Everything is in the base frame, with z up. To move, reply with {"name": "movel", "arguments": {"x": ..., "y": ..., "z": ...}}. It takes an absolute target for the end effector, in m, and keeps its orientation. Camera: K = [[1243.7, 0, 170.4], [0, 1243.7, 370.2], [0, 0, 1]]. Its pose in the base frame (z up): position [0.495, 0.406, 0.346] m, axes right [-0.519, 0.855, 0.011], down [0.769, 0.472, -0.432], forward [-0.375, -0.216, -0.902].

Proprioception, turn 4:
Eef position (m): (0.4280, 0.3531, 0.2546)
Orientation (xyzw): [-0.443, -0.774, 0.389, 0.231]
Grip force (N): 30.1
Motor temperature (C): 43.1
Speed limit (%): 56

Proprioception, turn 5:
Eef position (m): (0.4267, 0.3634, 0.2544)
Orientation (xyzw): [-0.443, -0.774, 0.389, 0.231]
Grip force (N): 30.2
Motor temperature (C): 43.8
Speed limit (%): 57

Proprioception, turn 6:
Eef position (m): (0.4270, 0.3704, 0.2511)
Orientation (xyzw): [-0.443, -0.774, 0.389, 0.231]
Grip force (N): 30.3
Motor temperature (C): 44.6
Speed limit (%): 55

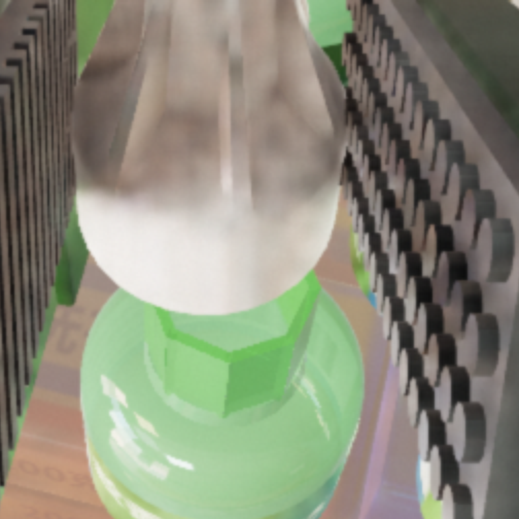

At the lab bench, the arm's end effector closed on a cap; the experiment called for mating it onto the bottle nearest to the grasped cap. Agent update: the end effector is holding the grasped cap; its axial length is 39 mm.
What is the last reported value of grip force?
30.3 N
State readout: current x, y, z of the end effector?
(0.4270, 0.3704, 0.2511)
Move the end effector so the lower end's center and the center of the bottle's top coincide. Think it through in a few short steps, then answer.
Now at (0.4270, 0.3704, 0.2511)
Move by (-0.0044, 0.0021, -0.0222)
x: 0.4270 - 0.0044 = 0.4226
y: 0.3704 + 0.0021 = 0.3725
z: 0.2511 - 0.0222 = 0.2289
Final answer: {"name": "movel", "arguments": {"x": 0.4226, "y": 0.3725, "z": 0.2289}}
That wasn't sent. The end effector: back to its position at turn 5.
{"name": "movel", "arguments": {"x": 0.4267, "y": 0.3634, "z": 0.2544}}
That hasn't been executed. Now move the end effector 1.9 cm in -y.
{"name": "movel", "arguments": {"x": 0.4270, "y": 0.3514, "z": 0.2511}}
